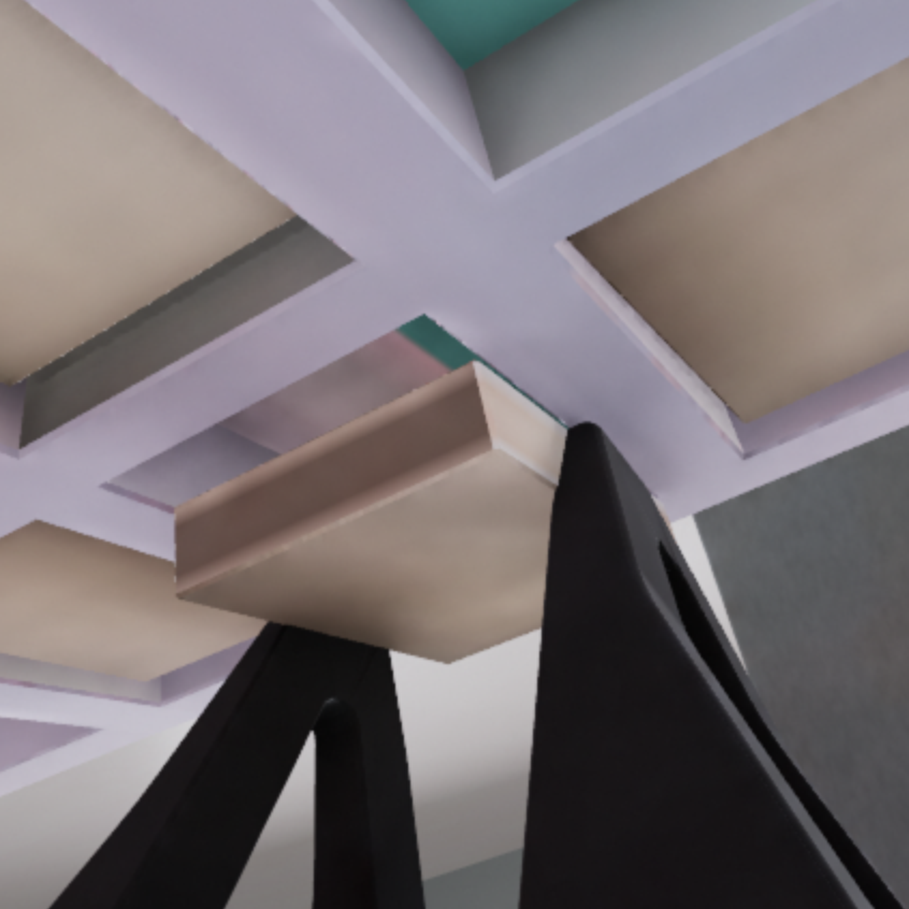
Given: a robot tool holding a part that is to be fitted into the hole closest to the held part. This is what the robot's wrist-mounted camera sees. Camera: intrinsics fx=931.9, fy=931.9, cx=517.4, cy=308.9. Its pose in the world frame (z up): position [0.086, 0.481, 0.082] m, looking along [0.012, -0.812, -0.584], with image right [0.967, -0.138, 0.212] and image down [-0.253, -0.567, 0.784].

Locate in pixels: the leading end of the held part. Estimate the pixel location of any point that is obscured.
[451, 504]

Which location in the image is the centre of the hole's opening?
[417, 490]

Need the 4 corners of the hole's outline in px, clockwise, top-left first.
[100, 486], [424, 313], [655, 493], [413, 597]

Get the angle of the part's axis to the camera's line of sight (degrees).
66°

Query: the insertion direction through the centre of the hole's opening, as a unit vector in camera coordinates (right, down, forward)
[-0.21, -0.78, 0.58]

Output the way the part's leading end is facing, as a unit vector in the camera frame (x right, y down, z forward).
[-0.22, -0.80, 0.56]

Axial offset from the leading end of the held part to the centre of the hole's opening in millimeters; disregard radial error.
1.6 mm

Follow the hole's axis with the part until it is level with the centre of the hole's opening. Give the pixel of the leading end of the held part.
[448, 492]

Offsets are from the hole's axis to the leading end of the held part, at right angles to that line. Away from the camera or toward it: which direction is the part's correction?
Toward the camera.

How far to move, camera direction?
2.1 mm toward the camera.

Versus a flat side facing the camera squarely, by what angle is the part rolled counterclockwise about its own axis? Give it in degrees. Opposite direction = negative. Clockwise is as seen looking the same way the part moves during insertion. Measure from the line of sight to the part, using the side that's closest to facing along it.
+27

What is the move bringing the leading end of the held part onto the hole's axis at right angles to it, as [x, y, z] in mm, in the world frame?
[-3.3, 2.6, 0.0]

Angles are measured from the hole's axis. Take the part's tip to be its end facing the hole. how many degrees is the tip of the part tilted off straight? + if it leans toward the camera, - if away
+2°

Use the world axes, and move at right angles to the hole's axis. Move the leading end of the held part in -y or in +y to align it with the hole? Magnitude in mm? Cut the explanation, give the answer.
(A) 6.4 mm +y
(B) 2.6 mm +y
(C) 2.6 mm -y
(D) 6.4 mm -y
B

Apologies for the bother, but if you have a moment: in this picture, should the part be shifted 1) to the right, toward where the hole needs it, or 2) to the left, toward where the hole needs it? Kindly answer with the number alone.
2

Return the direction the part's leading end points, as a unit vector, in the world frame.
[-0.01, 0.03, -1.00]

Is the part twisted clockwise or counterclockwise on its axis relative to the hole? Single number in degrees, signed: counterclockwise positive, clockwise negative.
-1

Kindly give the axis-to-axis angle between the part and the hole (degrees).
2°

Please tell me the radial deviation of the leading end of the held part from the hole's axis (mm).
4.2 mm
